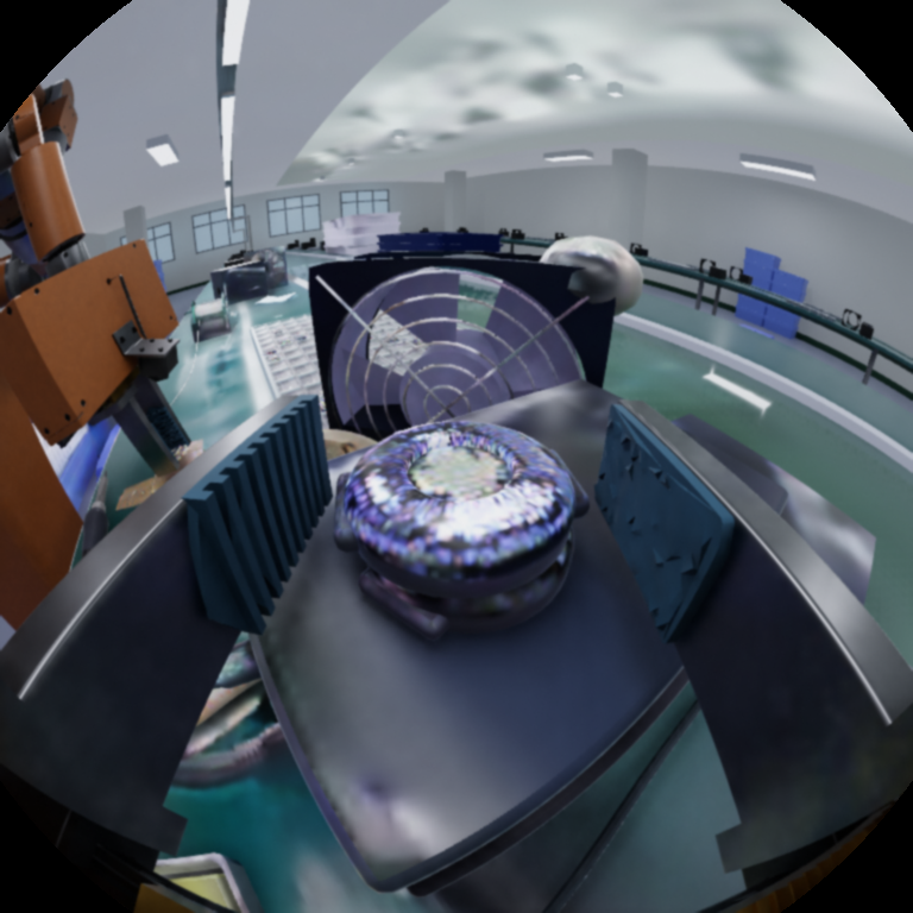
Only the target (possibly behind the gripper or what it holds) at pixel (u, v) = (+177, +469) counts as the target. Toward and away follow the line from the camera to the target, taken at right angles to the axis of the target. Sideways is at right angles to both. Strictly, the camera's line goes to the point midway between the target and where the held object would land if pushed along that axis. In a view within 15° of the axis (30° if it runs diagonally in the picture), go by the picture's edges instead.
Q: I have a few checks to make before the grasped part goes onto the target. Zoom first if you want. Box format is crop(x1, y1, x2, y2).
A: crop(120, 400, 240, 520)
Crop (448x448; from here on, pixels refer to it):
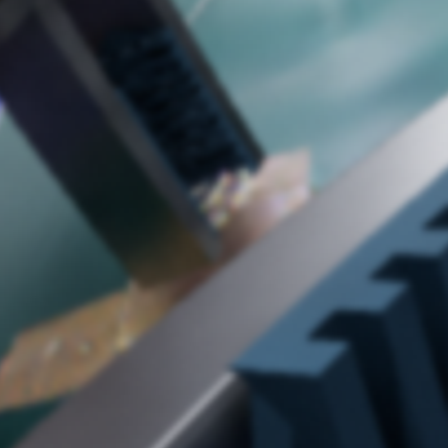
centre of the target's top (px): [215, 260]
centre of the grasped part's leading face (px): [201, 217]
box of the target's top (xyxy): [113, 180, 312, 348]
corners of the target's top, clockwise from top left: [136, 240], [312, 180], [307, 282], [113, 348]
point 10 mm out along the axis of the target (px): [200, 222]
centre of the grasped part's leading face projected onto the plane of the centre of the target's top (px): [217, 254]
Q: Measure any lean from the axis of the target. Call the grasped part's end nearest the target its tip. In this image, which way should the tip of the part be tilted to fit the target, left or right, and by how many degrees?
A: Left, 18 degrees
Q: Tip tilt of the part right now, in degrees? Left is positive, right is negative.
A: -18°
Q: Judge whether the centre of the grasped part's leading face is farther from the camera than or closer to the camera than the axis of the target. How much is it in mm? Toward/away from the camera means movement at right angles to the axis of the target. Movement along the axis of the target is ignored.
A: Hard to tell from this view: probably between 1.0 mm closer and 9.0 mm farther. A closer look or another angle would help.
